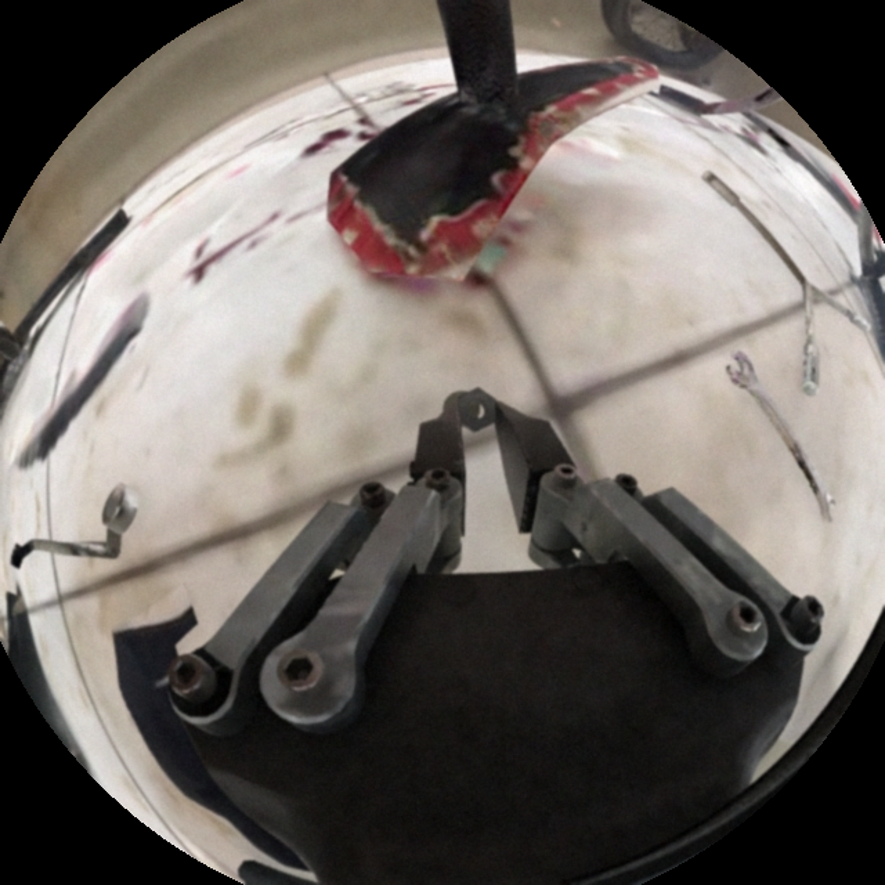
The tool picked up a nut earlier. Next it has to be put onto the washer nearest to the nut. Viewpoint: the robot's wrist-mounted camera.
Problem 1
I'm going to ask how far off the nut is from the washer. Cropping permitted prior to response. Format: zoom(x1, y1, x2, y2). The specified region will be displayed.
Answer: zoom(410, 350, 550, 490)
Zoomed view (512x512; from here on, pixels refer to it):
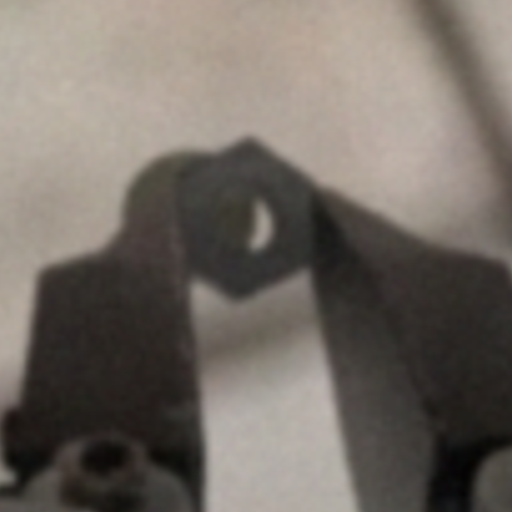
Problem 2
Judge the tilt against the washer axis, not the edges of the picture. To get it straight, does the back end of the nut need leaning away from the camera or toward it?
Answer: Away from the camera
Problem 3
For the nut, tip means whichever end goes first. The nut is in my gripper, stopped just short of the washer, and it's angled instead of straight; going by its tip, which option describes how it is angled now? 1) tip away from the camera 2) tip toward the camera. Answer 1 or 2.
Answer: 1
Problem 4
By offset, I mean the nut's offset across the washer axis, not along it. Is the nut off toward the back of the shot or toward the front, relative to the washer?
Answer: Toward the front
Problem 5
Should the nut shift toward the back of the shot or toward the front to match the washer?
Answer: Toward the back
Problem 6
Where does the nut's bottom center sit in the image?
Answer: (239, 227)
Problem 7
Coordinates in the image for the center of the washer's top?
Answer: (189, 212)
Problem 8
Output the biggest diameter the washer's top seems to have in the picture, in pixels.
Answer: 137
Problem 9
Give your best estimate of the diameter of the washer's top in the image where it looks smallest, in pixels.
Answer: 129
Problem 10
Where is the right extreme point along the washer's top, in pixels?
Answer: (258, 212)
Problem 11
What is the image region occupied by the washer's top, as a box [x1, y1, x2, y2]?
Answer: [121, 148, 258, 278]
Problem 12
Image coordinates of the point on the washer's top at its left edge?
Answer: (121, 212)
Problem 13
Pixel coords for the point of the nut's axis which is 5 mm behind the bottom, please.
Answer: (243, 220)
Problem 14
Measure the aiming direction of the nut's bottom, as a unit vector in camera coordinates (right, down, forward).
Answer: [0.01, 0.05, 1.00]
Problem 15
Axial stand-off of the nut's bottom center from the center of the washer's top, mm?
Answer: 6.9 mm
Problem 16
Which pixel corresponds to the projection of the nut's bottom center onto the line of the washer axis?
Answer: (188, 191)
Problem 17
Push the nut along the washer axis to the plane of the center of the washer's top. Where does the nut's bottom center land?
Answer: (238, 246)
